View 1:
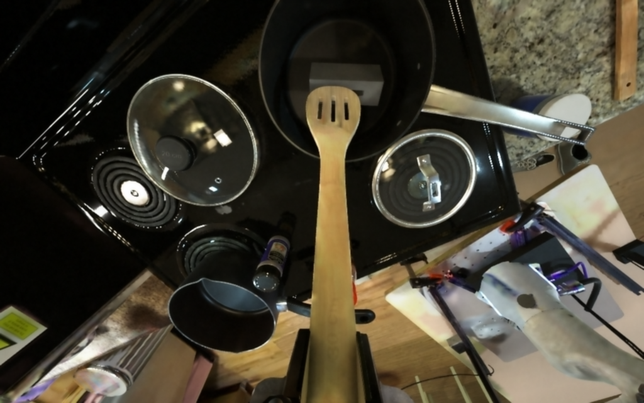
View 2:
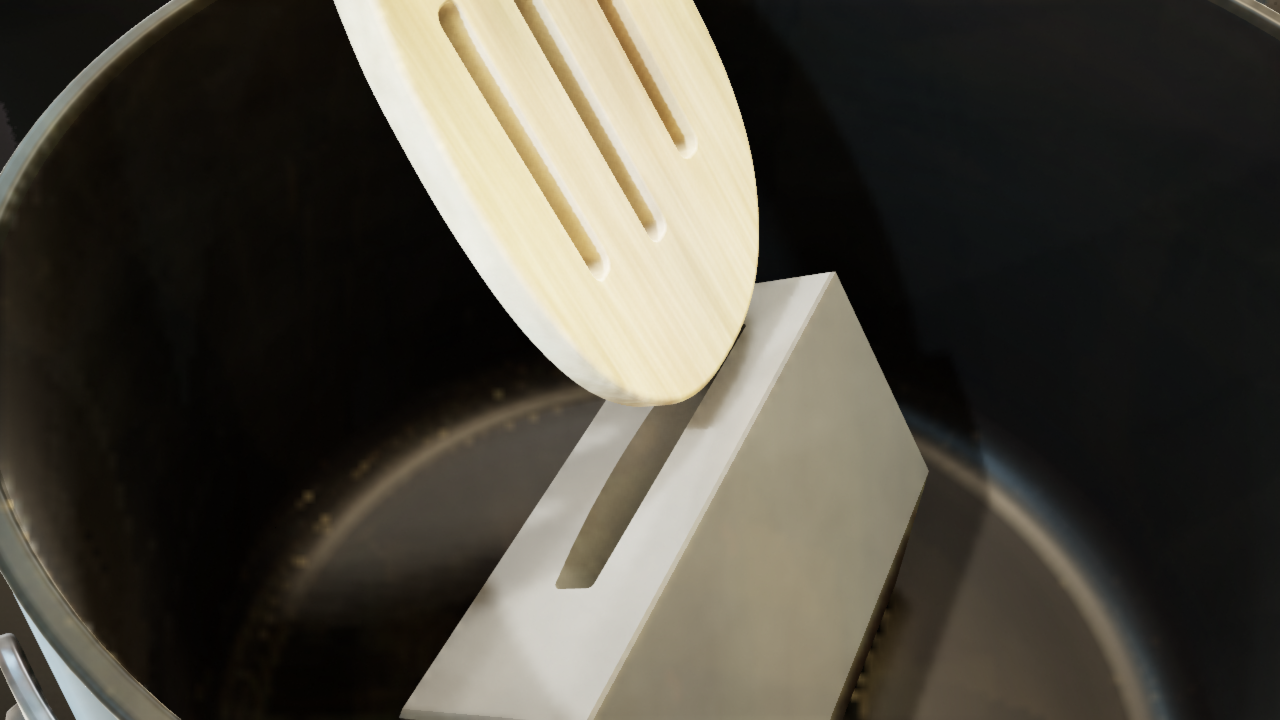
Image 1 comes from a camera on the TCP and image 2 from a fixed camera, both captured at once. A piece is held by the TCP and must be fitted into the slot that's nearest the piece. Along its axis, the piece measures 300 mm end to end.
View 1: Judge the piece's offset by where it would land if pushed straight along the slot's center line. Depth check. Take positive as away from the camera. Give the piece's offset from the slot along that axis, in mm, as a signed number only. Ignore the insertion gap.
-10.3

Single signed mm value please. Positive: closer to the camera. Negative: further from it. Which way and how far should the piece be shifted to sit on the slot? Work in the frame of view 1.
-10.3

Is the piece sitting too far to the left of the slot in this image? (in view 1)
Yes

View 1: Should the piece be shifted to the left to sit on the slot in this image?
No

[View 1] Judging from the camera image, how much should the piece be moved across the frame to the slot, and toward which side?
9.3 mm toward the right
